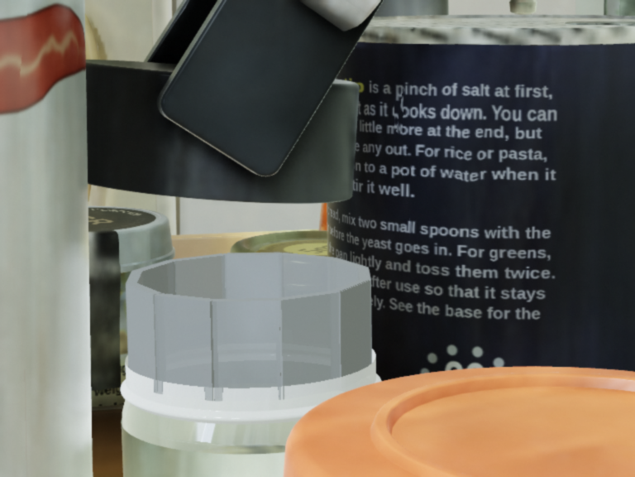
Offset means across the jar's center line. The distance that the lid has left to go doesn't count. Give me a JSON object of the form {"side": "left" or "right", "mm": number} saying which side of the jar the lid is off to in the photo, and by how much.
{"side": "left", "mm": 7}

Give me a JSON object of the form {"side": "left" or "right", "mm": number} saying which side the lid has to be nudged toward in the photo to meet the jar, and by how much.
{"side": "right", "mm": 7}

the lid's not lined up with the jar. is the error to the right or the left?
to the left

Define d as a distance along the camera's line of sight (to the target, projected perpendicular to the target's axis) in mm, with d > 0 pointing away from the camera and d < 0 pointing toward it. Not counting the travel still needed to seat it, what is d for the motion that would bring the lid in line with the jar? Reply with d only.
4

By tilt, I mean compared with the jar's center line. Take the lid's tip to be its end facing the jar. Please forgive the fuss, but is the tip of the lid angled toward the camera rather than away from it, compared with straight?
Yes

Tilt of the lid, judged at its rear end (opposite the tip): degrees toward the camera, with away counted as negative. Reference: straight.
-2°

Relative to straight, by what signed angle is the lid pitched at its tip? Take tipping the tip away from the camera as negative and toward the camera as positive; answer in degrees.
+2°

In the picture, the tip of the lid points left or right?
left

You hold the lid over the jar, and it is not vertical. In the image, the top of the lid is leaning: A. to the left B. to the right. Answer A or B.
B
